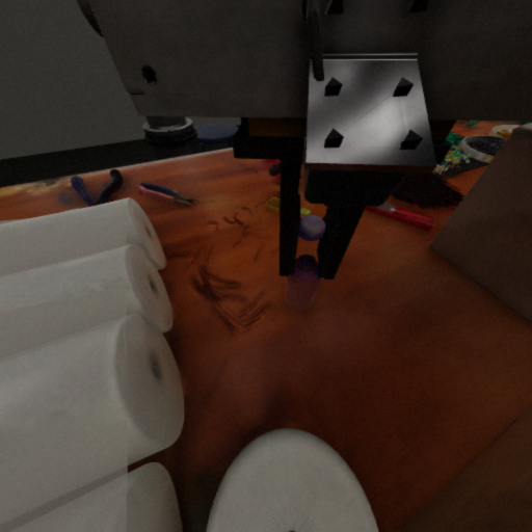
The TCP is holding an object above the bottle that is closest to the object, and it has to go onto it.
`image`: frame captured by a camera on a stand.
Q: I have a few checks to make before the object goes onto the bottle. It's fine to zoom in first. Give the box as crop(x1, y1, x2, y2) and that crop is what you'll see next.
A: crop(260, 200, 370, 310)
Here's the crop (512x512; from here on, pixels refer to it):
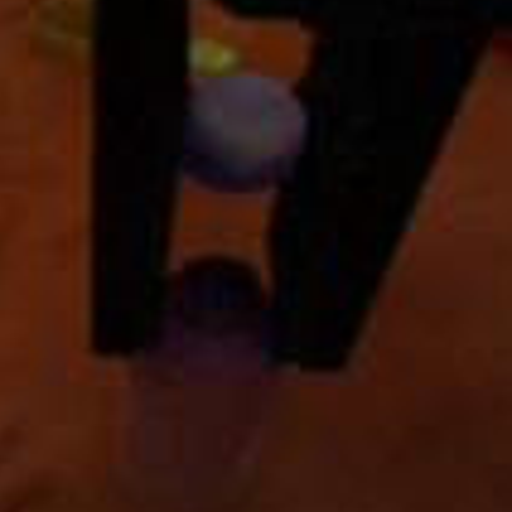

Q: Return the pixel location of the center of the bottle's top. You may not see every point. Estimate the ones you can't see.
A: (219, 285)

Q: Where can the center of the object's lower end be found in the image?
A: (234, 146)

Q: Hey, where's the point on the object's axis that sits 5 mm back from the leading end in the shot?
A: (239, 128)

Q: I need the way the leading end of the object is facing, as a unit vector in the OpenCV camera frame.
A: [0.05, 0.33, 0.94]

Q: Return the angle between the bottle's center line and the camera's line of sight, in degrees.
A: 43°

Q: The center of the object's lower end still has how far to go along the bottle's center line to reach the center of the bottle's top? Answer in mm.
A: 17.9 mm

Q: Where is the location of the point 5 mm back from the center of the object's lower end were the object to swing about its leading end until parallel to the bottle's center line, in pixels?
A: (239, 118)

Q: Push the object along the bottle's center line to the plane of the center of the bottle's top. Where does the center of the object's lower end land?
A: (216, 234)

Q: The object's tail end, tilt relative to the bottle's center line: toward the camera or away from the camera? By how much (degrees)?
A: Toward, 21°

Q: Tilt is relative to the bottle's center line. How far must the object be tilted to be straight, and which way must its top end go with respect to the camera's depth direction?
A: 21 degrees, top end away from the camera

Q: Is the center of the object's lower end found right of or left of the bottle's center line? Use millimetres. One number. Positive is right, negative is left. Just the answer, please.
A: -2.0

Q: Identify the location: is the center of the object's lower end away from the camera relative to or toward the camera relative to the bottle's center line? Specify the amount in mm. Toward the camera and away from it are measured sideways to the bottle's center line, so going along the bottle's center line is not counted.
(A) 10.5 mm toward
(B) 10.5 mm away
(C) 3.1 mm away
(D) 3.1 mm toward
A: B

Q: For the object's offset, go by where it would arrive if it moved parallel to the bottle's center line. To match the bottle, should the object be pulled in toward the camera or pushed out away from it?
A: Pulled in
